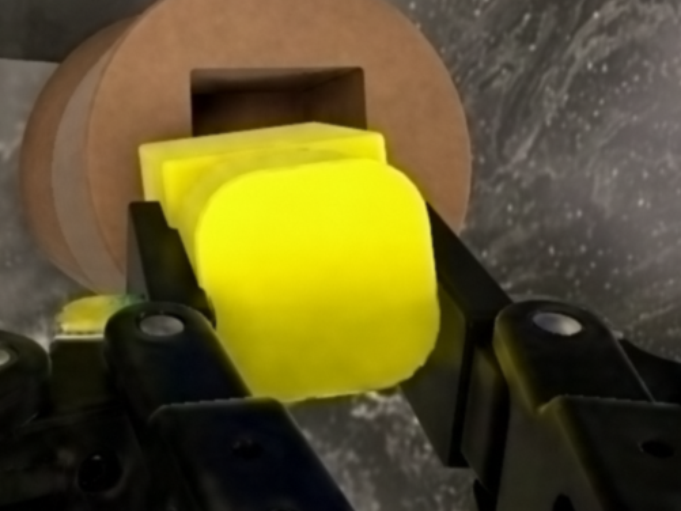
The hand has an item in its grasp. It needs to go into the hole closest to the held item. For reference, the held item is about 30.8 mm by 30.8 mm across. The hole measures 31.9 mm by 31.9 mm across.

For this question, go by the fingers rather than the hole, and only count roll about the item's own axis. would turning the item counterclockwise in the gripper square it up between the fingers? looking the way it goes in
no
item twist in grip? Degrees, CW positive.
-7°
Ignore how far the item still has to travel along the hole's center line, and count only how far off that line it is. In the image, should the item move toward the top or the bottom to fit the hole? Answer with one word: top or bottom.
top
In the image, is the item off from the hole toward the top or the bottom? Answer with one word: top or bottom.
bottom
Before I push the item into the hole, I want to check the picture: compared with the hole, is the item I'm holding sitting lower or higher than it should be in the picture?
lower
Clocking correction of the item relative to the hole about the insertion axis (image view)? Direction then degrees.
CW 6 deg
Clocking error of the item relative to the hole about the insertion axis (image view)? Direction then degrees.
CCW 6 deg
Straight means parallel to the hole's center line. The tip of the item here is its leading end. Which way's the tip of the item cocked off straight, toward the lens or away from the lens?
Away
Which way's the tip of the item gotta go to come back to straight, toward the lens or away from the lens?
Toward
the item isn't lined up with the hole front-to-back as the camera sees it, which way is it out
forward, toward the camera
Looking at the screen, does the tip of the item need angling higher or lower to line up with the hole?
Lower
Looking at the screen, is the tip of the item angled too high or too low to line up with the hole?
Too high
